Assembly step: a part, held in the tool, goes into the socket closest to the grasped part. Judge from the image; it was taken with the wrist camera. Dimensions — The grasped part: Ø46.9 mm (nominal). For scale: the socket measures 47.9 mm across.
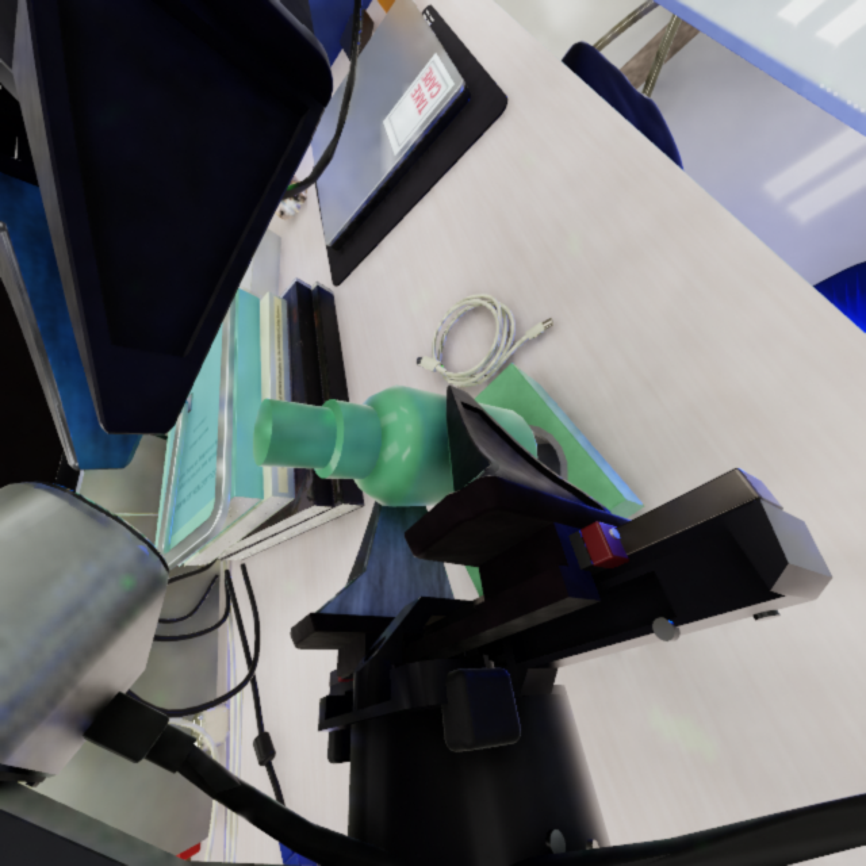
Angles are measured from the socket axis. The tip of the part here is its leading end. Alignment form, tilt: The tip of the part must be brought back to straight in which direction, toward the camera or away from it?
The tip must be brought back 9° away from the camera.
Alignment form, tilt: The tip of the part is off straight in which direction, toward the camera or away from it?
The tip is off straight by 9° toward the camera.
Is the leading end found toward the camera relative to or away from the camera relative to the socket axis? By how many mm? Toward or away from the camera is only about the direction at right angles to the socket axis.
toward, 0.8 mm
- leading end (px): (499, 455)
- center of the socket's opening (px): (517, 472)
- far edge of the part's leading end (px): (468, 445)
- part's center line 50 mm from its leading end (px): (420, 447)
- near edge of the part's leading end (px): (537, 469)
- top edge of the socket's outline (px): (531, 431)
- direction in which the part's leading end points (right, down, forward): [0.77, 0.11, 0.62]
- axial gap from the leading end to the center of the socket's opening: 25.1 mm
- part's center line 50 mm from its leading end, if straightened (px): (437, 433)
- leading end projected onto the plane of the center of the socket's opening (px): (522, 464)
